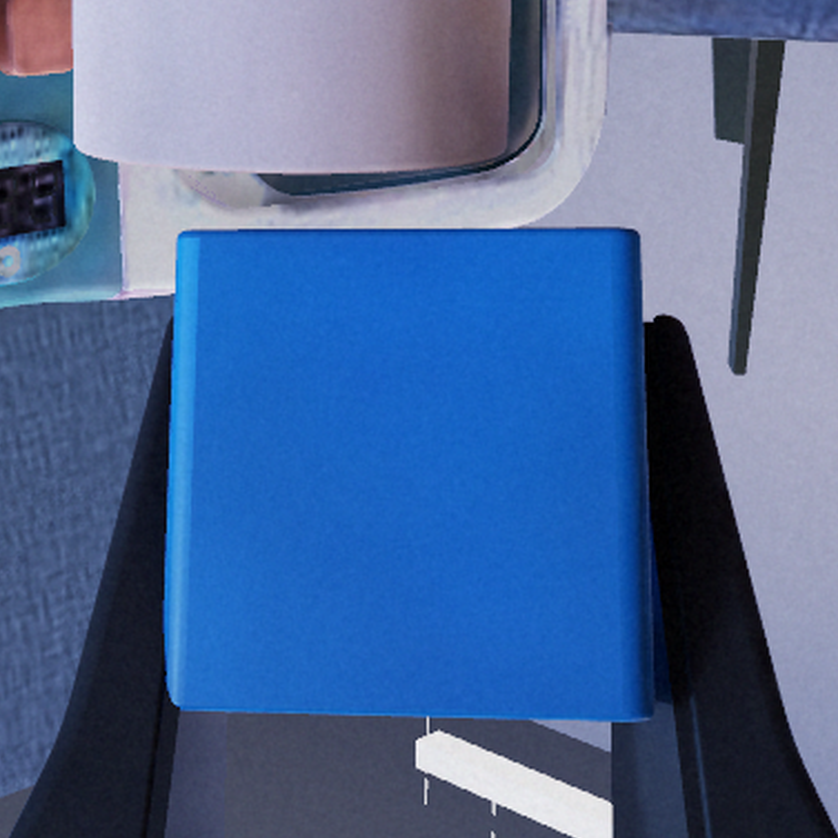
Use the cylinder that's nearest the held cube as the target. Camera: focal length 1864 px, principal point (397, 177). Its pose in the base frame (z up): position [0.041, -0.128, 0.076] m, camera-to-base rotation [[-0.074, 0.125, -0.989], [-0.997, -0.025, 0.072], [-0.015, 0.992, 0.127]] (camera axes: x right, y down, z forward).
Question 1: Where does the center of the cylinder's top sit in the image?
(291, 147)

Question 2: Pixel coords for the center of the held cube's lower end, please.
(427, 251)

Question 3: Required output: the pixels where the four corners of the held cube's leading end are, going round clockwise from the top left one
(167, 228), (642, 226), (640, 270), (260, 270)

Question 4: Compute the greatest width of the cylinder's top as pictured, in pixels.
433

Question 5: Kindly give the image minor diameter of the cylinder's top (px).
49

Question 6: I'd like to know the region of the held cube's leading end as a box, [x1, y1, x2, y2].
[167, 226, 642, 270]

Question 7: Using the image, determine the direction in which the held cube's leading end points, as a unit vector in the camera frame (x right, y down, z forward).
[0.01, -0.99, 0.14]

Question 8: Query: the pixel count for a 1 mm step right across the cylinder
15.1

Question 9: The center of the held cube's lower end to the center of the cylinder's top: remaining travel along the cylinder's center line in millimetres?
7.3 mm

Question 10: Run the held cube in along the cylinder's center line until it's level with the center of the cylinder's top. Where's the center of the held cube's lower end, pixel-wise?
(428, 145)

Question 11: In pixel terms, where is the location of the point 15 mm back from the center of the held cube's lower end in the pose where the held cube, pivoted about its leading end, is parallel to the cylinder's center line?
(423, 464)

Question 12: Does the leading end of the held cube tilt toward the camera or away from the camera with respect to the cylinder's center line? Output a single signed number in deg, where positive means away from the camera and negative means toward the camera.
15

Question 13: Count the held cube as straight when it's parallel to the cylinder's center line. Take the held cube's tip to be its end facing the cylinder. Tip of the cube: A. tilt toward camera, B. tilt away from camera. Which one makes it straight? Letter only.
A

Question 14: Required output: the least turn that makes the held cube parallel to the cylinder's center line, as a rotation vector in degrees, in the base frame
[-1, -15, 0]

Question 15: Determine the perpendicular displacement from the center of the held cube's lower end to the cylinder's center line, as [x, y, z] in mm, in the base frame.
[3.7, 8.9, 0.0]

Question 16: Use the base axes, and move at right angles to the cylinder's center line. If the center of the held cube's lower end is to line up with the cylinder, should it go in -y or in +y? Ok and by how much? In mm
8.9 mm +y

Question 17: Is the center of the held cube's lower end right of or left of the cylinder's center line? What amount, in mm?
9.2 mm right

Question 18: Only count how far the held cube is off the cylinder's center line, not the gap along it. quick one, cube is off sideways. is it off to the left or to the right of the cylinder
to the right

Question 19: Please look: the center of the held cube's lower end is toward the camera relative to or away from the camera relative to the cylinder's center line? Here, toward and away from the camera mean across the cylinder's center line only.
Away

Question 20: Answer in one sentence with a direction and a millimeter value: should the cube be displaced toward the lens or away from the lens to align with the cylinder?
It should be displaced 2.8 mm toward the lens.

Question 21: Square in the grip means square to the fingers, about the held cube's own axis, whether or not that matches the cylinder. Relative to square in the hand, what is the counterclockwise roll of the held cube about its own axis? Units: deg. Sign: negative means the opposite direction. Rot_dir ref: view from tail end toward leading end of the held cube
7

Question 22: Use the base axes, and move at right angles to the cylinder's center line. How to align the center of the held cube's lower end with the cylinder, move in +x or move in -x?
+x

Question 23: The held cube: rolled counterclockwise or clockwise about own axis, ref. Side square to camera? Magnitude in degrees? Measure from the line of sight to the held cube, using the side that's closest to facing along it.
6 degrees counterclockwise
